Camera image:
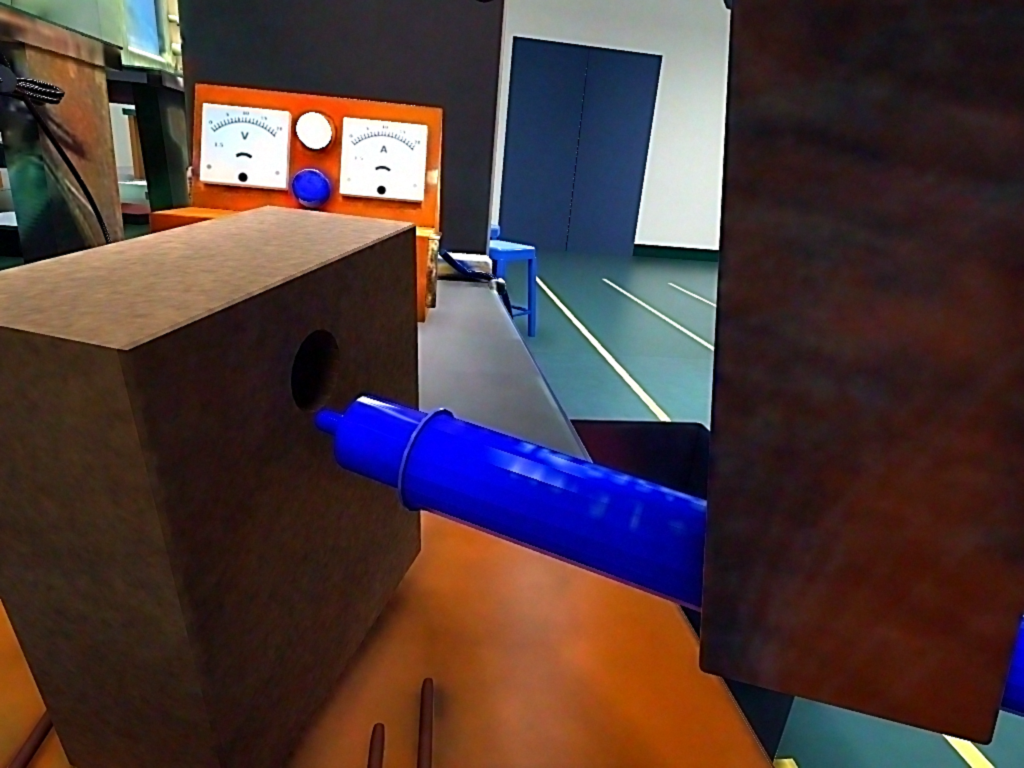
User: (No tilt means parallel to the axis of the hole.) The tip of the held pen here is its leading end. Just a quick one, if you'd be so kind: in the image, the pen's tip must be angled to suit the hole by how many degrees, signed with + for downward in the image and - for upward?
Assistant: +6°
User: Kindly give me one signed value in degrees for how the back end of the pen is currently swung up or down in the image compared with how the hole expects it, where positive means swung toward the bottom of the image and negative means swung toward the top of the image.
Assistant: +6°
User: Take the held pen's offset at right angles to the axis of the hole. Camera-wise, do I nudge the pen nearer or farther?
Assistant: farther
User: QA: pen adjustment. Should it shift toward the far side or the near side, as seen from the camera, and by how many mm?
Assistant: Far side, 5 mm
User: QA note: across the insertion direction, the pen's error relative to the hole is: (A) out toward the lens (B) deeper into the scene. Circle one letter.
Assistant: A
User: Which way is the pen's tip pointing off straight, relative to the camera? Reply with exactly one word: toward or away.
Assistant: away
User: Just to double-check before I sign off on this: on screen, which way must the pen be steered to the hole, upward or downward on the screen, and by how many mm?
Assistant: Upward, 7 mm
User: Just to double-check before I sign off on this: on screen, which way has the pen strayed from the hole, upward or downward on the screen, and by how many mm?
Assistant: Downward, 7 mm
